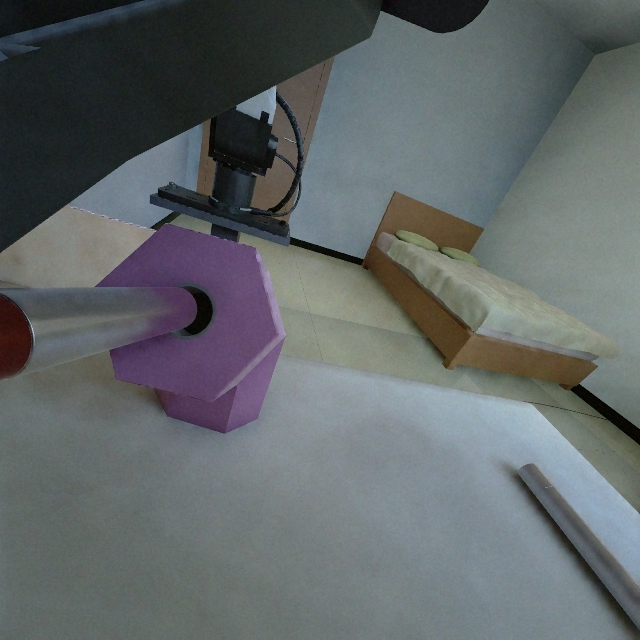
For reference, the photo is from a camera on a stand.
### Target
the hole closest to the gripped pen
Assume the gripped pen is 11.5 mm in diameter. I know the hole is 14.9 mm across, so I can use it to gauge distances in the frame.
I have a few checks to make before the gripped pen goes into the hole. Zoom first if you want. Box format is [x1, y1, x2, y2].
[50, 170, 300, 420]
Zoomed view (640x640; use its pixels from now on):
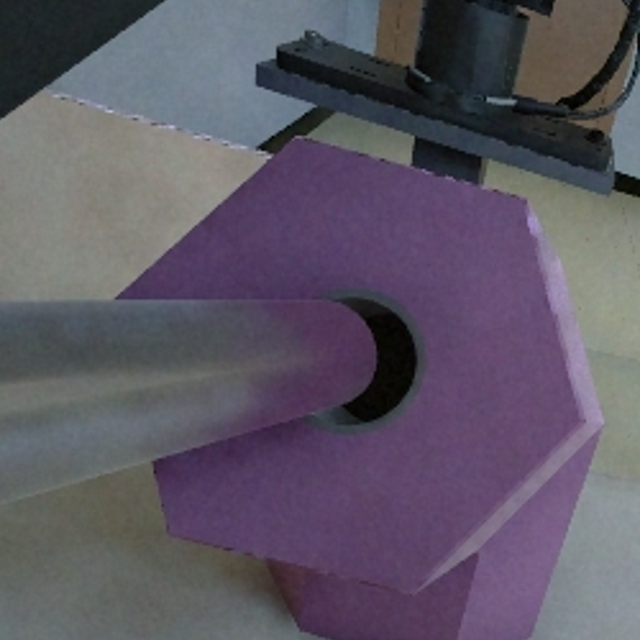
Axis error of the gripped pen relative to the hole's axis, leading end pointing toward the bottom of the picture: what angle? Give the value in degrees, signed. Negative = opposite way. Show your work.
Leading end at (327,353)
30 mm back along its center line: (64,391)
If it were straight, that would be at (101,300)
The difference has a component of 98.1 px toward the bottom of the picture
At about 15.8 px/mm, that's 98.1 / 15.8 = 6.2 mm
Its rear end leans asin(6.2 / 30) = 12° that way, so its leading end points toward the top of the picture
Answer: -12
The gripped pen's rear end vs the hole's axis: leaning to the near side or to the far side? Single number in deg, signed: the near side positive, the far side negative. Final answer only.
-2
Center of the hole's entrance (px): (350,361)
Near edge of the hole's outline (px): (414,375)
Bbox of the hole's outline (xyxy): [285, 297, 416, 424]
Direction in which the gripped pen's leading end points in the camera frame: [0.02, -0.13, 0.99]
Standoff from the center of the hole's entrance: 5.1 mm
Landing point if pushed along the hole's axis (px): (348,358)
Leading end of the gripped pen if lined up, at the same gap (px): (329,356)
